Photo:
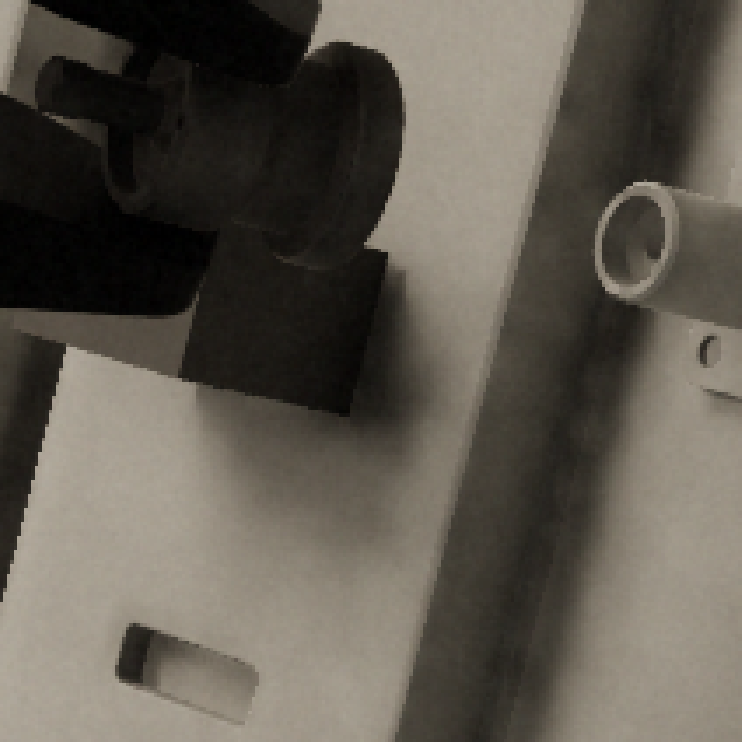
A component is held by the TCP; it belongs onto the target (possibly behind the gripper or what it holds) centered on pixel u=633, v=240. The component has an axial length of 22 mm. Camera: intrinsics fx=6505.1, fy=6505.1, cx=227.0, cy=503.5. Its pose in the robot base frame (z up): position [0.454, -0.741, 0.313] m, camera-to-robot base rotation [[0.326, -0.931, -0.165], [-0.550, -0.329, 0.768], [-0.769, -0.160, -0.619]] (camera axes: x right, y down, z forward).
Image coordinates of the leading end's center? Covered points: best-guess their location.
x=353, y=161
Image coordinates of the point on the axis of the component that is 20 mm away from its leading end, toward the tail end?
x=76, y=90
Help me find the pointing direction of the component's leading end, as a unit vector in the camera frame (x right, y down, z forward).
[0.89, 0.20, 0.41]
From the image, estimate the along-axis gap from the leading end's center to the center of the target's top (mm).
25.6 mm
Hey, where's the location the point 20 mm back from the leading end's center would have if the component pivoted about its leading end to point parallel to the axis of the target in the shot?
x=112, y=100
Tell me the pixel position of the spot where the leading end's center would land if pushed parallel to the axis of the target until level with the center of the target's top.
x=640, y=234
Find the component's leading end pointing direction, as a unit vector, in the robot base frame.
[0.03, -0.24, -0.97]
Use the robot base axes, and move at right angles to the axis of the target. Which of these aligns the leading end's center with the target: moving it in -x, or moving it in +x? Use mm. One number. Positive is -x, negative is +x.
0.6
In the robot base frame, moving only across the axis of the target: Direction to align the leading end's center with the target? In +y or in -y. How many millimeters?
+y, 0.5 mm
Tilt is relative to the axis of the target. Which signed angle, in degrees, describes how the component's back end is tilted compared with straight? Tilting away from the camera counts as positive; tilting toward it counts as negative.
+14°
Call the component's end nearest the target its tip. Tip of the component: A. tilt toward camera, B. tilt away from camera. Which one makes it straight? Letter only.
B
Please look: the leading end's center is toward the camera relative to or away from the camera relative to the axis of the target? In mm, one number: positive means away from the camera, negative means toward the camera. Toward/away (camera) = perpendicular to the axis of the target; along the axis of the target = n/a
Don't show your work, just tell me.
-0.6
